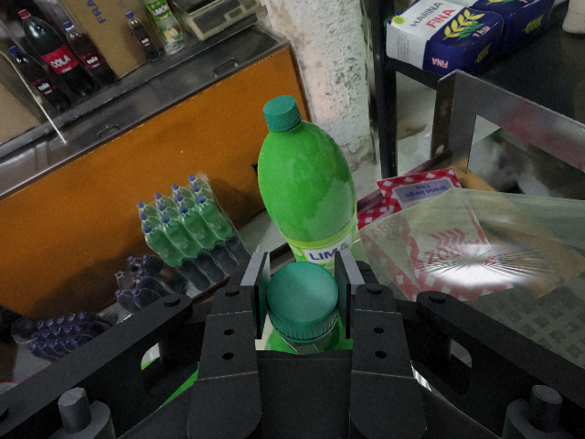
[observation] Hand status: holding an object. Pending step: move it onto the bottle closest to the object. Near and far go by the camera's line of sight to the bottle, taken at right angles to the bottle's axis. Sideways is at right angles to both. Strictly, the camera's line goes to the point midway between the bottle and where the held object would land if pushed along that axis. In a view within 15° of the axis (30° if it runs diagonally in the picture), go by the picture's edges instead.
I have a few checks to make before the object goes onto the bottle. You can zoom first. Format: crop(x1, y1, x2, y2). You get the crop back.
crop(240, 250, 380, 390)
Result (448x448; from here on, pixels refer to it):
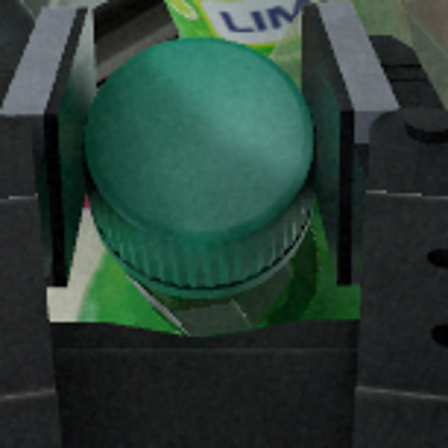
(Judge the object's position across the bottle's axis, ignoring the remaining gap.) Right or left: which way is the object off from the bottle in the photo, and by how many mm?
Right, 3.6 mm
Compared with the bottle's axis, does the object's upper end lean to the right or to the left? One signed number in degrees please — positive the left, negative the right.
-12
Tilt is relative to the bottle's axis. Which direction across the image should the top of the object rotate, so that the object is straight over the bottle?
Left
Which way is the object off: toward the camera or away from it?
Toward the camera, 4.4 mm.
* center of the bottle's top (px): (197, 228)
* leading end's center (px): (200, 187)
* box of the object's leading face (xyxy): [89, 90, 312, 299]
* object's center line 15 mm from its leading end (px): (198, 135)
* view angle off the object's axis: 26 deg
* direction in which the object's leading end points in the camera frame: [0.04, 0.65, 0.76]
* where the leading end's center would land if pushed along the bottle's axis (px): (230, 238)
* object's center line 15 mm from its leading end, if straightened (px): (172, 139)
